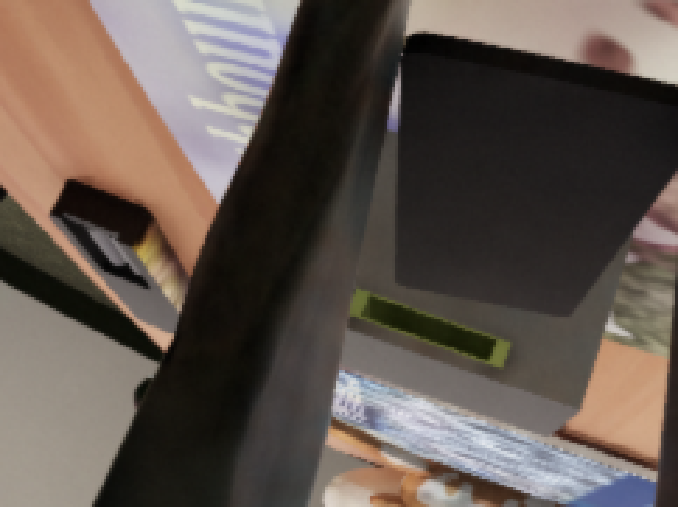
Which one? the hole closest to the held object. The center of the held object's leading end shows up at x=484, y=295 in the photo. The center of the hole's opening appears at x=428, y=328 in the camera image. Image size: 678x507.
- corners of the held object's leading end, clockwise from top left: x=399, y=273, x=570, y=305, x=568, y=318, x=396, y=286
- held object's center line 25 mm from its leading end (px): x=503, y=240
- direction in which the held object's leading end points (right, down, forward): [-0.10, 0.28, 0.95]
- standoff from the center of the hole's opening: 61.3 mm
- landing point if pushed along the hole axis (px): x=452, y=380
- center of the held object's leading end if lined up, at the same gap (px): x=450, y=222
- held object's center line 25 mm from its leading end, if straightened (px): x=506, y=235
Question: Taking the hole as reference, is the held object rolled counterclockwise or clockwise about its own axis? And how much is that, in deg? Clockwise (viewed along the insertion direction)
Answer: 9° counterclockwise
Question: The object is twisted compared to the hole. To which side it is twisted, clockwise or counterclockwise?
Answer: Counterclockwise
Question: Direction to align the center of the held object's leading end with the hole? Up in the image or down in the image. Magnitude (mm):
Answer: 11.2 mm up
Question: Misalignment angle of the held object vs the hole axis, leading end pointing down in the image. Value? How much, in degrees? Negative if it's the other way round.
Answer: -1
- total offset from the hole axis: 12.3 mm
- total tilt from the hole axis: 2°
